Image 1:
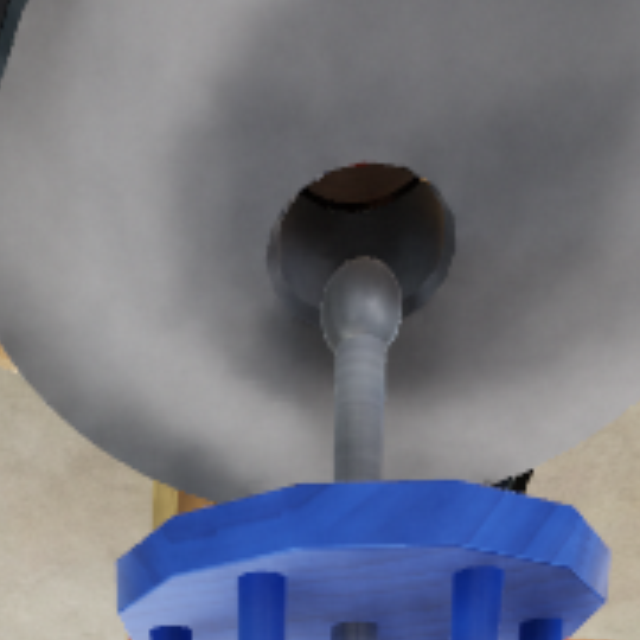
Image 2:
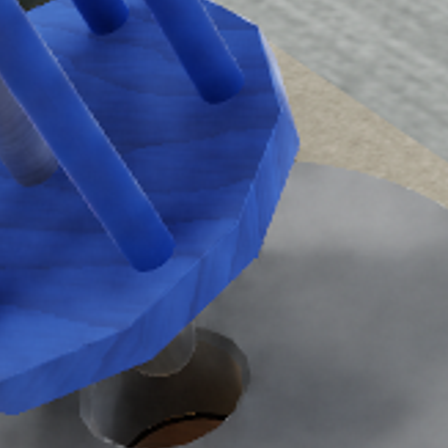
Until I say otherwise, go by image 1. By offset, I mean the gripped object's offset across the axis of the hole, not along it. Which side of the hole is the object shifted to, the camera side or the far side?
The camera side, 1.9 mm.
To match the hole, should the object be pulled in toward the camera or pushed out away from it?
Pushed out
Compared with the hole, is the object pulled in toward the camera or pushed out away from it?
Pulled in
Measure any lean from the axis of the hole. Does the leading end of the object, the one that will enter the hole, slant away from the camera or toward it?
toward
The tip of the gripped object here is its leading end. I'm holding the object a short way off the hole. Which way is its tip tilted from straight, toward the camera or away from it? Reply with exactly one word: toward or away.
toward
